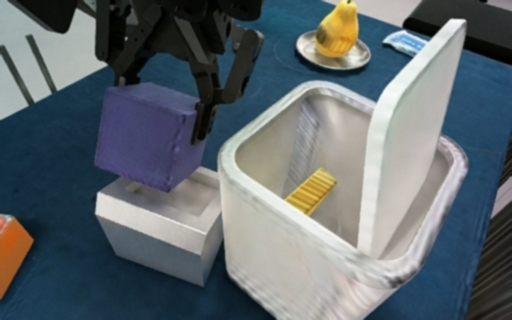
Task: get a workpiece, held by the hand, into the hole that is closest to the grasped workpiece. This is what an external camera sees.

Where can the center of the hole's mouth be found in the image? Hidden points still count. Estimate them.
[179, 185]
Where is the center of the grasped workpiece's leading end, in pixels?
[151, 167]
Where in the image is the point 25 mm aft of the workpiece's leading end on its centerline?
[156, 143]
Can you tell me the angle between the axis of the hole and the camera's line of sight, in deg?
59.0
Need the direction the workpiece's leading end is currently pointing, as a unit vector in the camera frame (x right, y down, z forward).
[-0.28, 0.90, 0.33]
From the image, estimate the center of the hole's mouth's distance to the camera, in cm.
33.2 cm
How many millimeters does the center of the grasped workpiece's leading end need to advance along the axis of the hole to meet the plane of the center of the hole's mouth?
11.3 mm
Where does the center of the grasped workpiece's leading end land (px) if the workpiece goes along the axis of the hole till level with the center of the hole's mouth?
[149, 177]
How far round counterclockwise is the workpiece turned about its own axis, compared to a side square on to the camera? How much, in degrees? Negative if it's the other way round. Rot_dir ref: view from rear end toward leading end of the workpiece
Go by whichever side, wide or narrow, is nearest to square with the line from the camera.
-24.1
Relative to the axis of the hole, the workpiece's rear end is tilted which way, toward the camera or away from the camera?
away
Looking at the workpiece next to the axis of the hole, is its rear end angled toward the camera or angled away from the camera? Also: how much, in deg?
4.2° away
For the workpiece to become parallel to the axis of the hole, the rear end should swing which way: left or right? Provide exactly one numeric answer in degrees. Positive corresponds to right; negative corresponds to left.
-1.1
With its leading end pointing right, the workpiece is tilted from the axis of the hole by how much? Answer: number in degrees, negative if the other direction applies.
-1.1
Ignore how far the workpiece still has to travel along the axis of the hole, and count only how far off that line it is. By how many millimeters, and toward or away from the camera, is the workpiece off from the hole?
4.2 mm away from the camera.
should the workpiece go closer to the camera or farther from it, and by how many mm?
closer to the camera, 4.2 mm
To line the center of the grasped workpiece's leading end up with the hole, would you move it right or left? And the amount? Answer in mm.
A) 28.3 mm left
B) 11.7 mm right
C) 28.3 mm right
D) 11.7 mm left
C
